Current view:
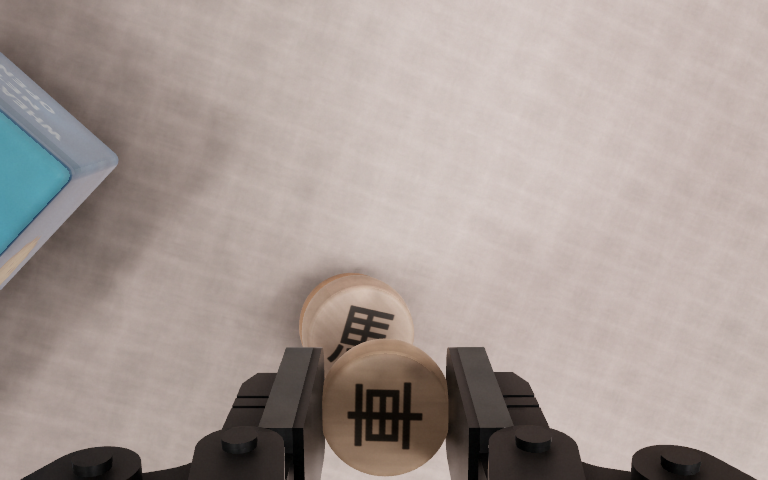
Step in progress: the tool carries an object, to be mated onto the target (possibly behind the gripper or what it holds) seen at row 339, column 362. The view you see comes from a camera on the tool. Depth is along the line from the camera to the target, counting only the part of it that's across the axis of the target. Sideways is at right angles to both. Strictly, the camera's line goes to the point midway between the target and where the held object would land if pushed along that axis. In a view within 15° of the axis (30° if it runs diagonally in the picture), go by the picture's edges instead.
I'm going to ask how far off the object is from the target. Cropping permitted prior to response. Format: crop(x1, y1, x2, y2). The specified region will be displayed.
crop(220, 190, 510, 480)
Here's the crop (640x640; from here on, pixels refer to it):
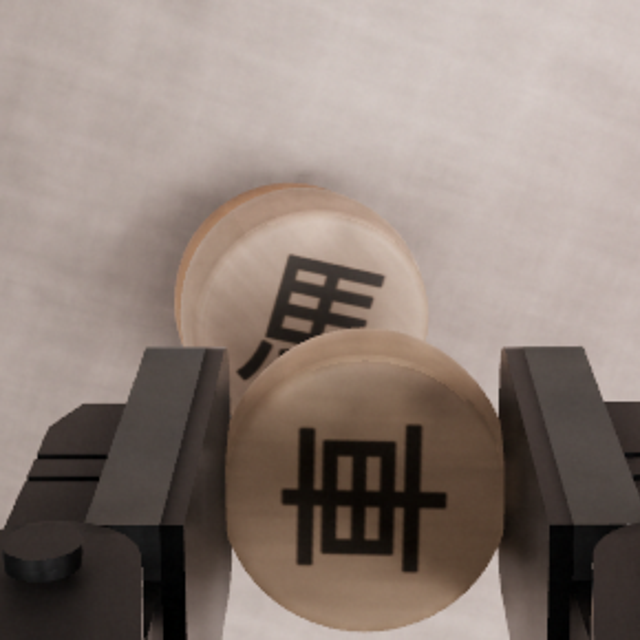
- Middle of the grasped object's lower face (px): [365, 457]
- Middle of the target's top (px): [313, 329]
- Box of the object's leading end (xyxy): [229, 325, 501, 587]
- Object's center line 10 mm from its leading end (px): [364, 496]
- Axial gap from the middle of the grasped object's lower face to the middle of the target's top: 22.3 mm
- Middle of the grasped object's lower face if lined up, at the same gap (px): [361, 411]
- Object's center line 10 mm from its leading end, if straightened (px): [390, 504]
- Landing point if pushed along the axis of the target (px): [317, 370]
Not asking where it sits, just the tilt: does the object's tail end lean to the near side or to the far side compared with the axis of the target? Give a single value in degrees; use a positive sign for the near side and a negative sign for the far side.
10.3
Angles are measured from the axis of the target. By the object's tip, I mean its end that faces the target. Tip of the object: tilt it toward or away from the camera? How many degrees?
Toward, 10.3°
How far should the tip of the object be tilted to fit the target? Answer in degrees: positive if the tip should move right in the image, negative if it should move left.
-8.9°
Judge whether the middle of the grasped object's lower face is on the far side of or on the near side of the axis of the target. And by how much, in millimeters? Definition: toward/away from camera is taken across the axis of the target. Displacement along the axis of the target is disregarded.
Far side, 4.1 mm
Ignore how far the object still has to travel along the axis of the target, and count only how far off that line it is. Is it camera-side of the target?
No.
